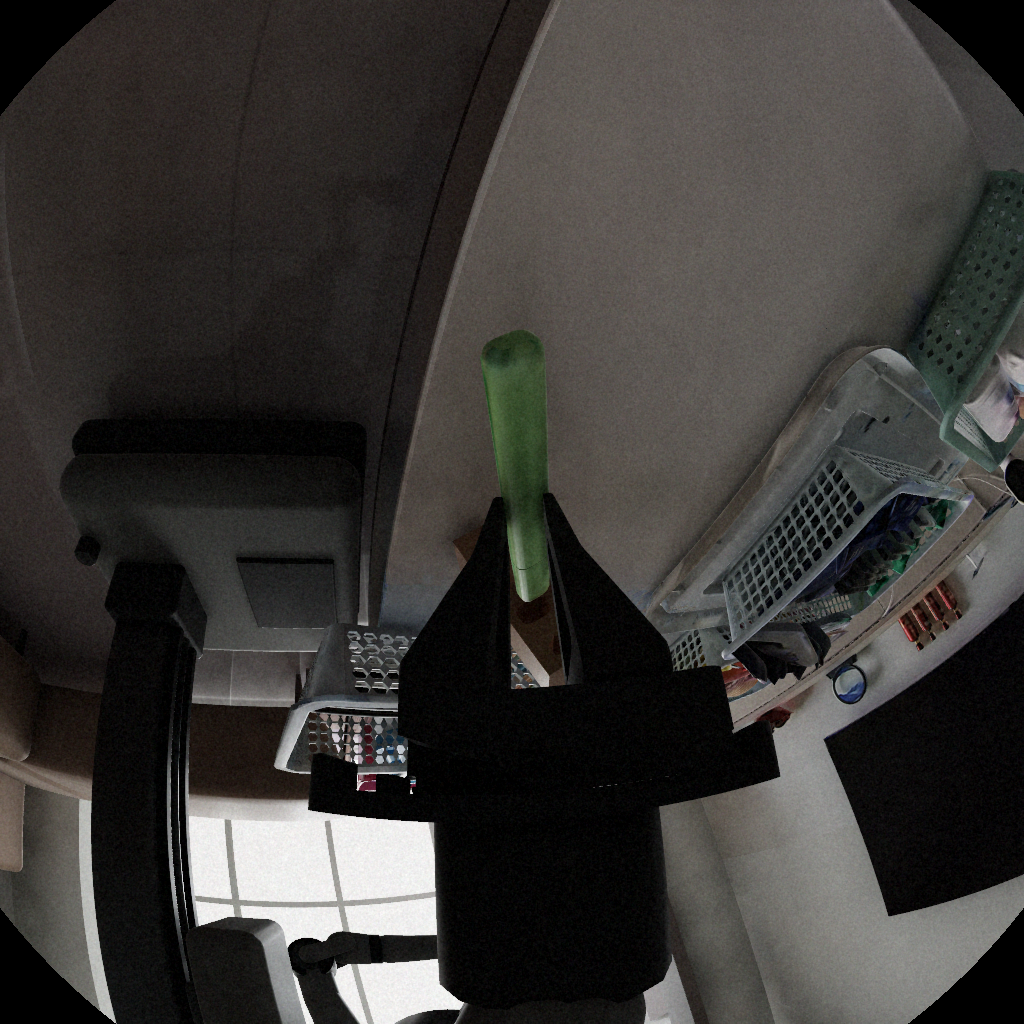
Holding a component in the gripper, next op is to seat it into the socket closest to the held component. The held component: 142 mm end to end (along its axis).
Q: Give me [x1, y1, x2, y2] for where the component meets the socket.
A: [470, 510, 620, 660]
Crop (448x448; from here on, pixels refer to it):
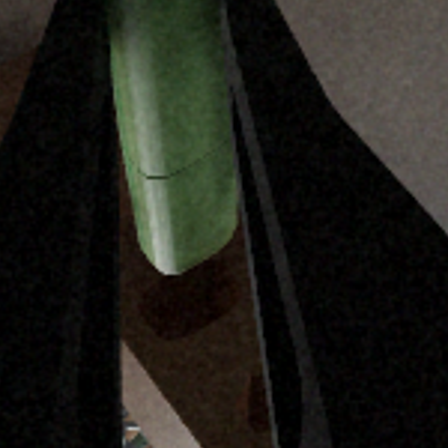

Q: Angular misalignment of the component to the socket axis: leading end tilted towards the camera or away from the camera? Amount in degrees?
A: Away, 6 degrees

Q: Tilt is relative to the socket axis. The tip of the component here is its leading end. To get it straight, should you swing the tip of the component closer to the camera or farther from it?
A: closer

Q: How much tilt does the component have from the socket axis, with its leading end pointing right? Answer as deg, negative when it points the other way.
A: +1

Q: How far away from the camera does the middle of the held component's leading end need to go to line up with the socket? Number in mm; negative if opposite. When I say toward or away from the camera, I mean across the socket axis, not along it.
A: 0.0

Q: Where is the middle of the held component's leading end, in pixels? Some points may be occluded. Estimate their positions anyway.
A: (188, 243)

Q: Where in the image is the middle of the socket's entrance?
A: (190, 298)

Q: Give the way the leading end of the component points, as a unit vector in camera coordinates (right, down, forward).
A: [0.07, 0.57, 0.82]

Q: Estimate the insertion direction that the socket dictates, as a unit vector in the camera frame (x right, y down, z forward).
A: [0.06, 0.65, 0.76]

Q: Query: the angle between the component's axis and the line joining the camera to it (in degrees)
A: 25 degrees

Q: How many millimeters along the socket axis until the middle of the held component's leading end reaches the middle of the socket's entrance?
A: 19.7 mm

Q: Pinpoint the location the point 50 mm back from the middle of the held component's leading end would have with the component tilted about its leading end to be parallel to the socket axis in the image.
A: (181, 56)

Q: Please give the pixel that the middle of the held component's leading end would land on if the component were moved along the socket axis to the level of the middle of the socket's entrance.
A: (190, 298)

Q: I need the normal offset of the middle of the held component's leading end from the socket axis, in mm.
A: 0.2 mm
